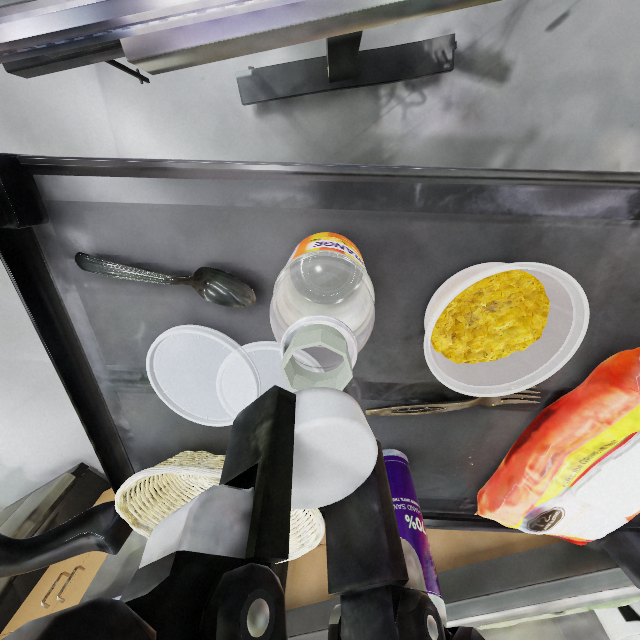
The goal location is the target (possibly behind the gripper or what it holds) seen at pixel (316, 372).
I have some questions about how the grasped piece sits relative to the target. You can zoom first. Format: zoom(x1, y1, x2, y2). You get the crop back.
zoom(220, 330, 420, 530)
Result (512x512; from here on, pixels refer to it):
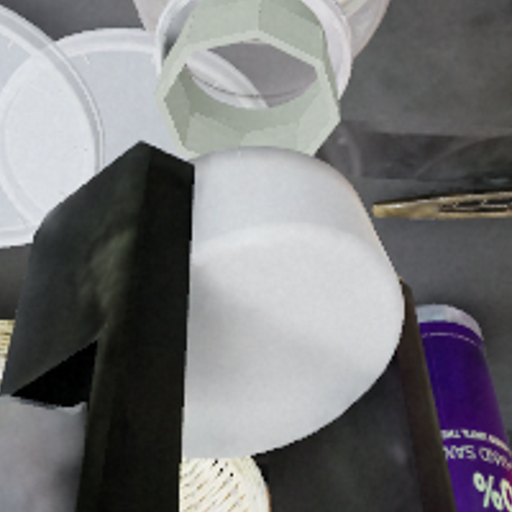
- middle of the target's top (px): (246, 109)
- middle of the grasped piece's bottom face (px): (233, 259)
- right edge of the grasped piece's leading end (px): (364, 243)
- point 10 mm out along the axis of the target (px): (243, 152)
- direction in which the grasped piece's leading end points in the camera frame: [-0.24, -0.40, 0.89]
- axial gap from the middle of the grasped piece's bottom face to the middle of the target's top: 27.7 mm
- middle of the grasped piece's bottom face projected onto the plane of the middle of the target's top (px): (246, 118)
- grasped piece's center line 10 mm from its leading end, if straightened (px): (227, 331)
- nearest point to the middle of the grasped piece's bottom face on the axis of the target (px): (234, 249)
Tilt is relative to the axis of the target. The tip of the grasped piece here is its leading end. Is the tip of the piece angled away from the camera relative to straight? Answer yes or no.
yes
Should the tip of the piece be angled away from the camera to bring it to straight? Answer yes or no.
no
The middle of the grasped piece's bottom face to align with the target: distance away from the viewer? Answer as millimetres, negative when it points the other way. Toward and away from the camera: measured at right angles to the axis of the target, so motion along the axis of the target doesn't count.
-1.7
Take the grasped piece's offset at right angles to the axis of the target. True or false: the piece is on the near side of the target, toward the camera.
False
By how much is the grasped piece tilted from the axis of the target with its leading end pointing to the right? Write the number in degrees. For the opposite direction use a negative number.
-16
